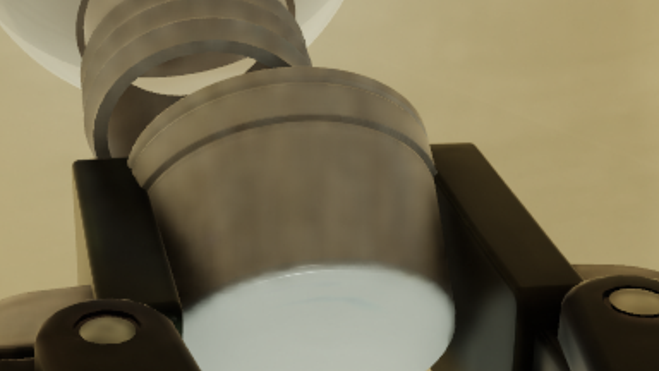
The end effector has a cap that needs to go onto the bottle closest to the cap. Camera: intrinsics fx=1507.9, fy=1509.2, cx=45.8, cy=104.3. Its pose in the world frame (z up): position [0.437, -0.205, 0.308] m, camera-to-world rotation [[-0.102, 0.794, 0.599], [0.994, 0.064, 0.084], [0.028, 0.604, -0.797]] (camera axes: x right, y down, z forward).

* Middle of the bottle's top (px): (204,132)
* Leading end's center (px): (274,162)
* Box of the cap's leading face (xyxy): [125, 64, 426, 247]
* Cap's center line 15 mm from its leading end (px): (296,279)
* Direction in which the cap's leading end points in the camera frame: [-0.05, -0.77, 0.63]
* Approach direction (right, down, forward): [-0.03, -0.60, 0.80]
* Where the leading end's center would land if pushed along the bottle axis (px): (268,134)
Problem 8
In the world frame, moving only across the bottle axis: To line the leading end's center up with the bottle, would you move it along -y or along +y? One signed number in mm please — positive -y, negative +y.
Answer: 7
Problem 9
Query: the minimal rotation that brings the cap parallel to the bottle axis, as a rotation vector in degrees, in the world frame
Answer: [3, -13, 0]
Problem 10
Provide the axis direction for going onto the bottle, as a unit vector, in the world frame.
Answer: [0.00, 0.00, -1.00]
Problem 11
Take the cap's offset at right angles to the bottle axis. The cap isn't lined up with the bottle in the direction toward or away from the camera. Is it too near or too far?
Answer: Too far
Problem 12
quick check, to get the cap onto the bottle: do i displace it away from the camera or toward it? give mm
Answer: toward the camera, 2 mm
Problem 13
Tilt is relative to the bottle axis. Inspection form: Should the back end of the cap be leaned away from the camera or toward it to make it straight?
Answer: The back end should be leaned 13.3° toward the camera.
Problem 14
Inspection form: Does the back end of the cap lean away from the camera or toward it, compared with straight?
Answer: The back end leans 13.3° away from the camera.
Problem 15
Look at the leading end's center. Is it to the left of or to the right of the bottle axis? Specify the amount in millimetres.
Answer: 7 mm right
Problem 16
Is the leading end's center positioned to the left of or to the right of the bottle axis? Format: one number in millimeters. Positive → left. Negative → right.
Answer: -7
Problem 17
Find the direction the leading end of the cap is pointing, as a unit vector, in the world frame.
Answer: [-0.23, -0.05, -0.97]
